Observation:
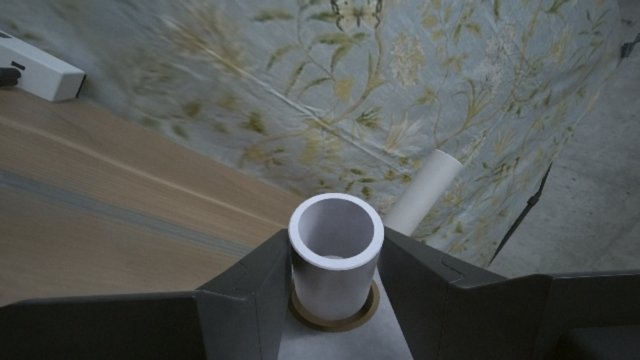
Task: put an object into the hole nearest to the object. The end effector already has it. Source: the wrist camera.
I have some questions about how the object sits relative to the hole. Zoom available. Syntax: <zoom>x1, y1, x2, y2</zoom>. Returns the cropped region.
<zoom>200, 130, 430, 360</zoom>
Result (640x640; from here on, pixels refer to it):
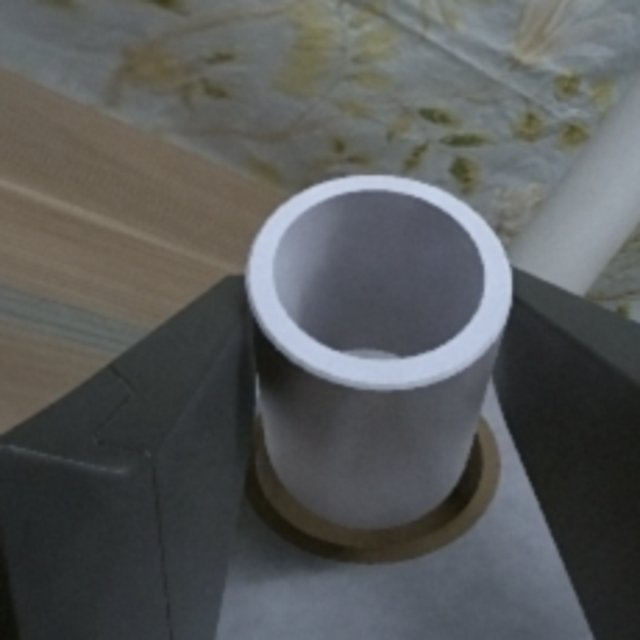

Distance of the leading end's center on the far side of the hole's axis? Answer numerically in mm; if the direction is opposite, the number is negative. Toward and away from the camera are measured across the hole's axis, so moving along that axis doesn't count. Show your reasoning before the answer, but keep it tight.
Leading end at (367, 421), hole at (368, 449)
Gap along the axis ≈ 8.3 mm
Pushed straight in, it lands at (368, 461)
Its miss has a component of 11.9 px to the near side
Scale that way ≈ 4.46 px/mm
Offset = 11.9 / 4.46 = 2.7 mm
Final answer: -2.7

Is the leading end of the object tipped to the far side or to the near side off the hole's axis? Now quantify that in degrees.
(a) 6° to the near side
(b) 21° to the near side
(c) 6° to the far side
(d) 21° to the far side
d

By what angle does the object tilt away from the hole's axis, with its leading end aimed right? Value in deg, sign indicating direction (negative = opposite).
-3

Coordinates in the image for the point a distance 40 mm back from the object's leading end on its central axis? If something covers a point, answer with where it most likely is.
(378, 269)

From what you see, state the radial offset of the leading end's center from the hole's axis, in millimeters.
2.7 mm
